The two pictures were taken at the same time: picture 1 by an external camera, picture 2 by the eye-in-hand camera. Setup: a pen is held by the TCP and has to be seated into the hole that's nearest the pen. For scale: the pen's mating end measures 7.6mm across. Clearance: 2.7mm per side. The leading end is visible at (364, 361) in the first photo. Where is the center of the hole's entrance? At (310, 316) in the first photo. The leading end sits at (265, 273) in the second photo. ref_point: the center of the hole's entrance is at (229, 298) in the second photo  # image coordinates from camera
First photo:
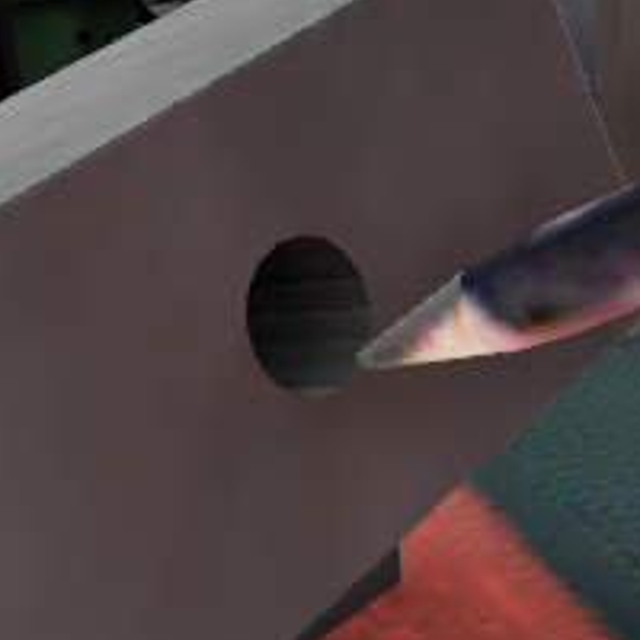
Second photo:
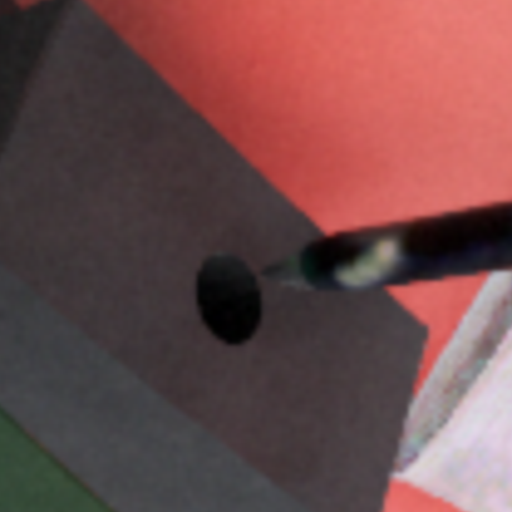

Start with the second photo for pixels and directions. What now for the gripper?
Tilt the pen's back end 3° toward the top of the picture and 15° further from the camera, pivoting on its leading end. Move the pen 2.2 mm toward the bottom of the picture and 3.2 mm nearer to the camera. Then guide it straight in.

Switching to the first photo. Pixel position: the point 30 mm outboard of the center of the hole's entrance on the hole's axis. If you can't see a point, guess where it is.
(600, 296)

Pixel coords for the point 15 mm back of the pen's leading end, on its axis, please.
(503, 302)

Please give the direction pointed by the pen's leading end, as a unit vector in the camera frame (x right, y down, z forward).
[-0.76, 0.29, 0.59]

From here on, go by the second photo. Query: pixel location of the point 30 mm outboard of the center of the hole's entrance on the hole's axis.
(396, 260)

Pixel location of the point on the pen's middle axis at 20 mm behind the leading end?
(349, 260)

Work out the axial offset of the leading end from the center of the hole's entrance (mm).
4.8

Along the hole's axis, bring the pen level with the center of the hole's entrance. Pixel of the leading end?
(241, 279)

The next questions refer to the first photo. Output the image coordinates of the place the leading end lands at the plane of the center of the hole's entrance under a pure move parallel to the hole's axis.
(323, 362)

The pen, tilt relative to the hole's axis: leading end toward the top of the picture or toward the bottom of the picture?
down

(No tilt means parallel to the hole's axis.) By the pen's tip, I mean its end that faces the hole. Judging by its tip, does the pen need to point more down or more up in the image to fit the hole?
up
